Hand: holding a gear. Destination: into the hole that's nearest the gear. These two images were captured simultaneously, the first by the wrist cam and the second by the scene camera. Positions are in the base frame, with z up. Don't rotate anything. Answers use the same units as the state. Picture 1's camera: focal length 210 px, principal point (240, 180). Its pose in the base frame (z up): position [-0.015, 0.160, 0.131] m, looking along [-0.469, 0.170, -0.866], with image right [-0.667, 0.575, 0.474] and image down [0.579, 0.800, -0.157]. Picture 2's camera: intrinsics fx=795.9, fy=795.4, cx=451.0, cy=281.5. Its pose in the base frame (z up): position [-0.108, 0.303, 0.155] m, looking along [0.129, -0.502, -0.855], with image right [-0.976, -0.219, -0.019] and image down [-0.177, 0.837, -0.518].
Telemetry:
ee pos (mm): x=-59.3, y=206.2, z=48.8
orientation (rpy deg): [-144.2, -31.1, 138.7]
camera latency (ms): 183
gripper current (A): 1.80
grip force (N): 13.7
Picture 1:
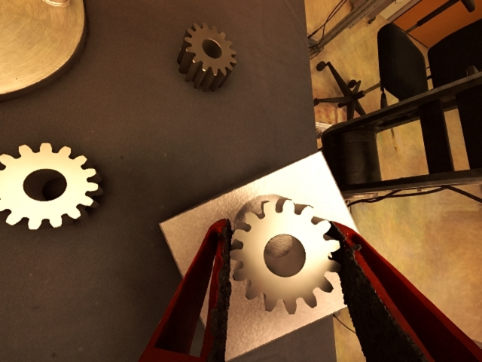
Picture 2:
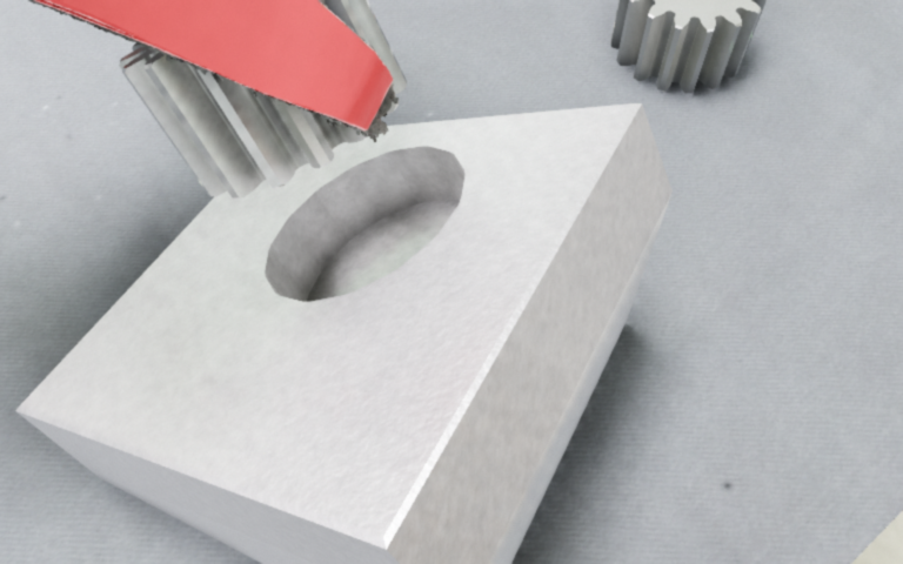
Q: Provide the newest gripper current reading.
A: 1.80 A
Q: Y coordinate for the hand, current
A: 206.2
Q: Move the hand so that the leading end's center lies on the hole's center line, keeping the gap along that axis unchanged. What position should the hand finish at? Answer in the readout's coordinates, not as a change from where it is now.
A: x=-59.1, y=206.0, z=48.7
